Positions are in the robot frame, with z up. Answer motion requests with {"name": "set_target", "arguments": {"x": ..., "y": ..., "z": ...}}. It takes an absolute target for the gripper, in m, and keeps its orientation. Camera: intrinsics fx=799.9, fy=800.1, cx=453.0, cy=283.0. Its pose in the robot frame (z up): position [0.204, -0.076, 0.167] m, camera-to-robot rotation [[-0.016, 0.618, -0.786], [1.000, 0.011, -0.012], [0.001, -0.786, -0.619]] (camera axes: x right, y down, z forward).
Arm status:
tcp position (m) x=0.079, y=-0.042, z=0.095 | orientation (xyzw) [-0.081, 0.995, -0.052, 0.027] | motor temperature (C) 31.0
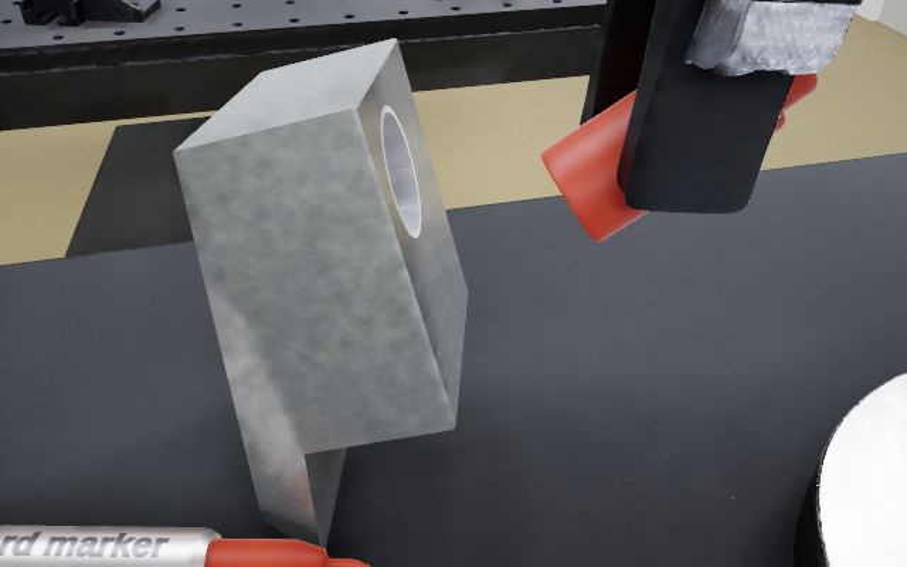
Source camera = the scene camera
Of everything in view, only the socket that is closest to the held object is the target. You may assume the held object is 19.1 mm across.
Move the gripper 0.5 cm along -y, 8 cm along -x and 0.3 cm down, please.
{"name": "set_target", "arguments": {"x": -0.001, "y": -0.047, "z": 0.092}}
